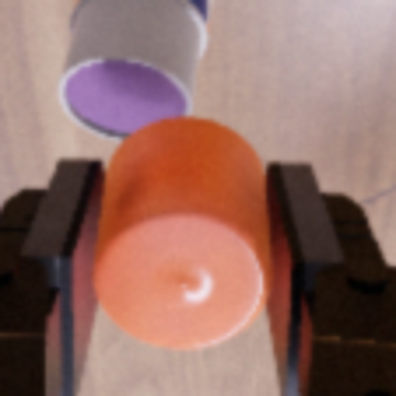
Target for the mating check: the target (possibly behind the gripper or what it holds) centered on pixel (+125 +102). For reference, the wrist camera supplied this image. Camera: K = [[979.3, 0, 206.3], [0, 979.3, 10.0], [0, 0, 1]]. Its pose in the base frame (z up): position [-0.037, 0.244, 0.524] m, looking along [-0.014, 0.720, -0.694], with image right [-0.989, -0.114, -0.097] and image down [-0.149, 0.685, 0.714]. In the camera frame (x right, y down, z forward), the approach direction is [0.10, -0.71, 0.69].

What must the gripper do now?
Swing the held cap's tail end 2° left and 22° away from the camera, pivoting on its leading end. Shift the held cap 13 mm left and 3 mm away from the camera. Then slide it straight on.

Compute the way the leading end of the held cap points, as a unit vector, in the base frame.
[0.05, 0.38, -0.93]

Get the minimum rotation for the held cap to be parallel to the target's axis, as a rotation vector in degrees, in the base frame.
[-22, 3, 0]

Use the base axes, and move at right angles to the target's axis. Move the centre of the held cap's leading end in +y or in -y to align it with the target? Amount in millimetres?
3 mm +y

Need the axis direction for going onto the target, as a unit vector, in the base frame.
[0.00, 0.00, -1.00]

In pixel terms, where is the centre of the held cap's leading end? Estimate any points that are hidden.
(185, 186)

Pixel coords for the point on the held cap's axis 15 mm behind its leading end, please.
(183, 241)

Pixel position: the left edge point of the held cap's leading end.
(105, 174)

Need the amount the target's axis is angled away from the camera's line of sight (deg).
52

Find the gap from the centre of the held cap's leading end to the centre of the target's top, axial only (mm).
18

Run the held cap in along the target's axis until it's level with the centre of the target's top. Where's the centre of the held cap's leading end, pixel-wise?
(196, 102)

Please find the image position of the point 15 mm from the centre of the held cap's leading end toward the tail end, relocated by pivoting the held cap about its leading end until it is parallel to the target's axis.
(175, 265)

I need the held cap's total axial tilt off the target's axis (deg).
22
